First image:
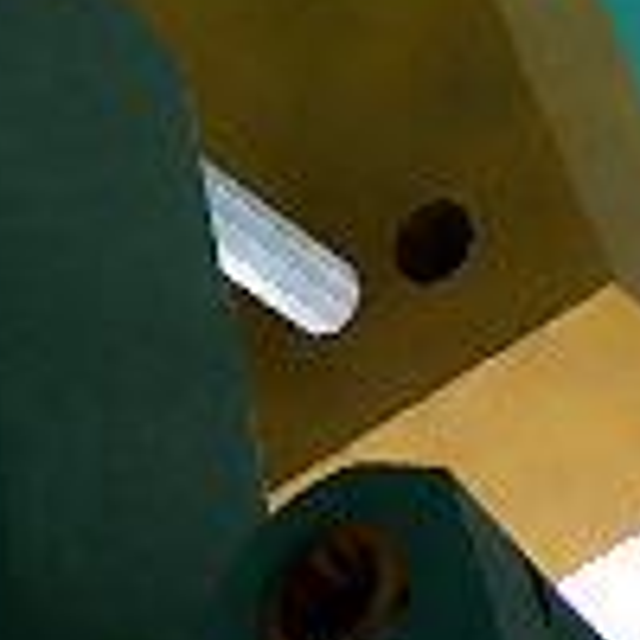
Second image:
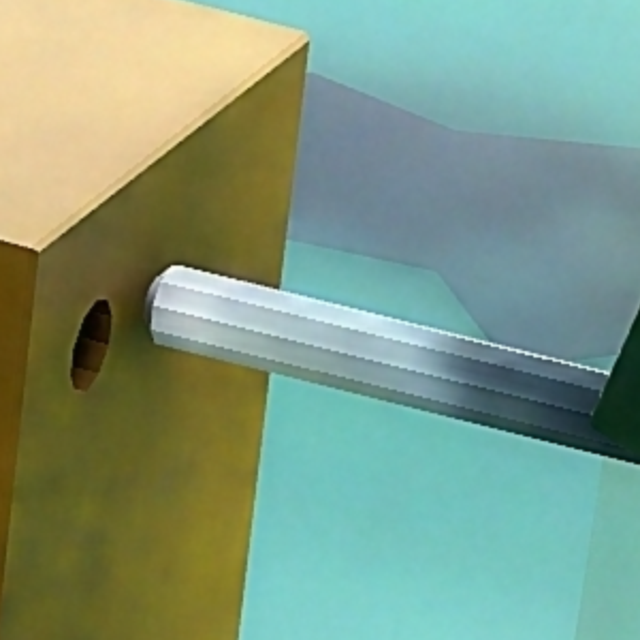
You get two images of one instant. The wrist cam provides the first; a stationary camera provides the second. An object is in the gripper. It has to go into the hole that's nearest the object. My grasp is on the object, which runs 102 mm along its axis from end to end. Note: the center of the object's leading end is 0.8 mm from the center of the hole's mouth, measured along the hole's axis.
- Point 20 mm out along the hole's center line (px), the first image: (278, 122)
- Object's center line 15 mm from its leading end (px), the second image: (360, 352)
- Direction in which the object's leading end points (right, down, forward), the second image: [-0.93, -0.23, 0.29]
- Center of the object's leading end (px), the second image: (153, 301)
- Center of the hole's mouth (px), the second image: (91, 346)
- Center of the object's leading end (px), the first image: (334, 302)
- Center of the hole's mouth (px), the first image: (433, 242)
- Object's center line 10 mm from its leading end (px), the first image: (258, 248)

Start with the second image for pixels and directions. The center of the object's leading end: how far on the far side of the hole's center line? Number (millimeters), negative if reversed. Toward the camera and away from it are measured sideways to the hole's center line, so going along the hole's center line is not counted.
+7.4

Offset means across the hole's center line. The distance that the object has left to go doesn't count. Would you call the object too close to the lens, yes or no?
No
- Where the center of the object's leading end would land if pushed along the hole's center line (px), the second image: (142, 298)
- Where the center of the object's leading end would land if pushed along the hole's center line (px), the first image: (340, 306)
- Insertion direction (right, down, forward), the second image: [-0.93, -0.24, 0.27]

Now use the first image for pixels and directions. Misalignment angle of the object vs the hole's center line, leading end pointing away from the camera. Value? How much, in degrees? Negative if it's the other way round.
+1

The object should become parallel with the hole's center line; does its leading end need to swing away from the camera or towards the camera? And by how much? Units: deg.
1° towards
